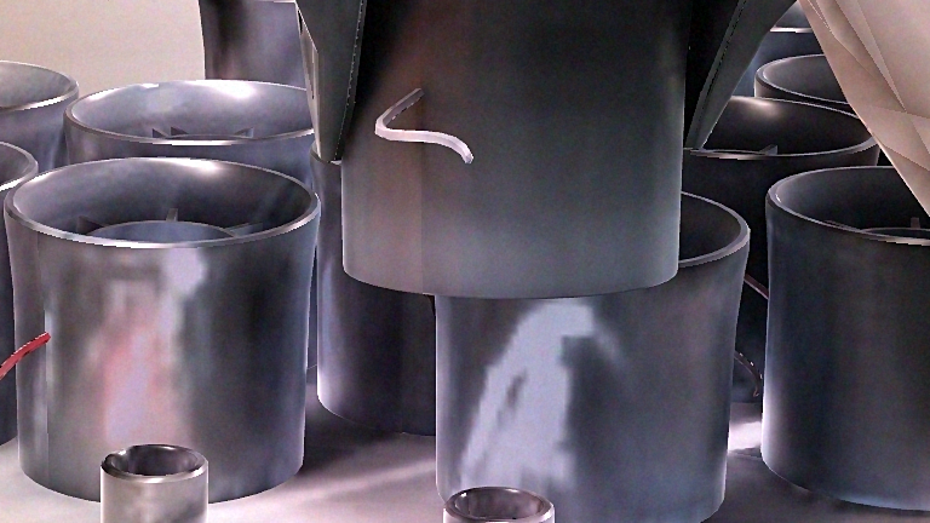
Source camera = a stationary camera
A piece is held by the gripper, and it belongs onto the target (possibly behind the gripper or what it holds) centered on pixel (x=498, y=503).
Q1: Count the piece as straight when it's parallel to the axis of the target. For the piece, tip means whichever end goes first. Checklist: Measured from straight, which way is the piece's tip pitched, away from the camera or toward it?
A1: The tip is pitched 6° toward the camera.

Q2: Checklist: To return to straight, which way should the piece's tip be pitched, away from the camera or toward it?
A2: The tip should be pitched 6° away from the camera.

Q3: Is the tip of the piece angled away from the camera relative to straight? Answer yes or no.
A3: no

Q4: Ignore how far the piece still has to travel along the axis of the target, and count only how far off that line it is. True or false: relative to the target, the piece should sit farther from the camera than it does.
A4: True

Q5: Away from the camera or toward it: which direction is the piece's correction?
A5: Away from the camera.

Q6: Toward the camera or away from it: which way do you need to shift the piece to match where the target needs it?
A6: Away
